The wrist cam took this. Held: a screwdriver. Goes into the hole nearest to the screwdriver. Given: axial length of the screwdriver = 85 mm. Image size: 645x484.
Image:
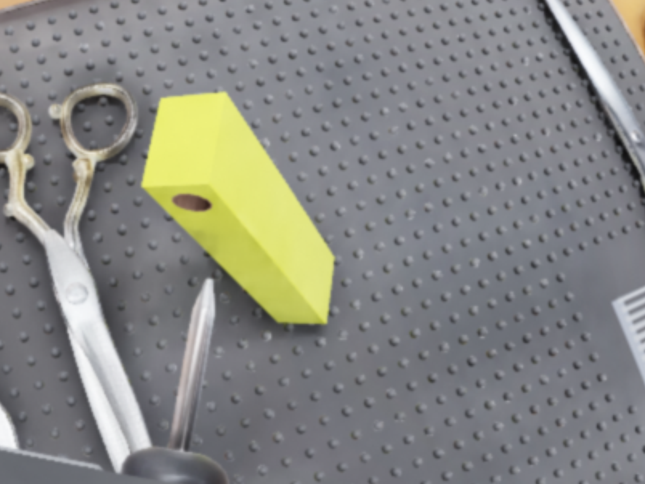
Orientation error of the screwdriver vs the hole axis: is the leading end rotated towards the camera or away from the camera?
Towards
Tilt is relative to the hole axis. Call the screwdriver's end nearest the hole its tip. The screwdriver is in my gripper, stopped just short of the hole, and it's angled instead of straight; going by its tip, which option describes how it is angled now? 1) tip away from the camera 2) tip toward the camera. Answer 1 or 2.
2
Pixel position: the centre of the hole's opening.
(192, 202)
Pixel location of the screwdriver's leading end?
(209, 278)
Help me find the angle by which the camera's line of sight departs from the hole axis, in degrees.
66°
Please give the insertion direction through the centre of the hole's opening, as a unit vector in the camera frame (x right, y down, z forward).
[0.15, -0.95, 0.28]
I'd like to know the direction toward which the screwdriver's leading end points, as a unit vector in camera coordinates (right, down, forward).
[0.17, -0.97, 0.17]
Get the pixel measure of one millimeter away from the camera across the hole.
1.8
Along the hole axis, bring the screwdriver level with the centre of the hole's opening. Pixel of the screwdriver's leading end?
(221, 208)
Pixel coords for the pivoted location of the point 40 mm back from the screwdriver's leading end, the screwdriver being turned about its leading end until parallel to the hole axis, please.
(178, 463)
